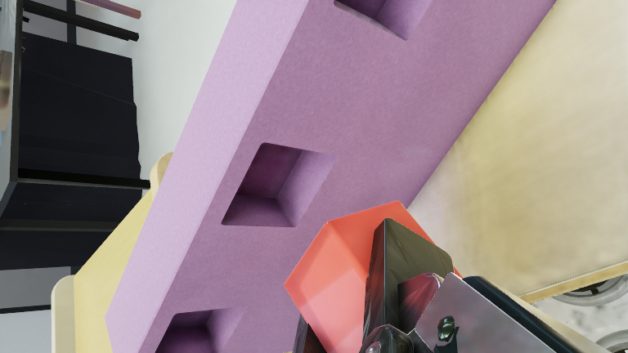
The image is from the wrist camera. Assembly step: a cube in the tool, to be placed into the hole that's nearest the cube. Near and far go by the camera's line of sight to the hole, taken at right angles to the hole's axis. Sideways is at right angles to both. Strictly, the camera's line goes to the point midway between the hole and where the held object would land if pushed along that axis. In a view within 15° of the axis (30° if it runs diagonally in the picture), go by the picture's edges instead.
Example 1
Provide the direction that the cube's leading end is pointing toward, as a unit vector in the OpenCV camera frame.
[-0.54, -0.72, 0.45]

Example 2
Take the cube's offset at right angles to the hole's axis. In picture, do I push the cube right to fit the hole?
No

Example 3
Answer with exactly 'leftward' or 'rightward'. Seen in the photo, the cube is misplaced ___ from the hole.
rightward

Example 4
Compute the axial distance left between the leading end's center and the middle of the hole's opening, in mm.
28.5

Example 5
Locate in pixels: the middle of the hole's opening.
(280, 189)

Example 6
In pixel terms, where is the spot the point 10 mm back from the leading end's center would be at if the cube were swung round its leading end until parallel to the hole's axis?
(359, 267)

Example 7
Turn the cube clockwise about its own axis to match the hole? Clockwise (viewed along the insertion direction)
yes

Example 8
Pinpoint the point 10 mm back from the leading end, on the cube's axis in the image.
(360, 269)

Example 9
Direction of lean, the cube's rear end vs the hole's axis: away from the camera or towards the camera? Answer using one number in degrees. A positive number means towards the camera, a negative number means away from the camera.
-13

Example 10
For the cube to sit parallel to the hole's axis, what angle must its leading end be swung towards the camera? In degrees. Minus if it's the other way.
-13

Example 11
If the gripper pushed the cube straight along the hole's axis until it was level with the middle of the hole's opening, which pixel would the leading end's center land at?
(294, 180)

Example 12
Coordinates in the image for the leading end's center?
(340, 241)

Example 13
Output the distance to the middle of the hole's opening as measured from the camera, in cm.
14.6 cm

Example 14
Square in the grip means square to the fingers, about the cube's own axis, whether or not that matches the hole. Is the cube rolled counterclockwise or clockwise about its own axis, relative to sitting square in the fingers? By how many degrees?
10 degrees counterclockwise
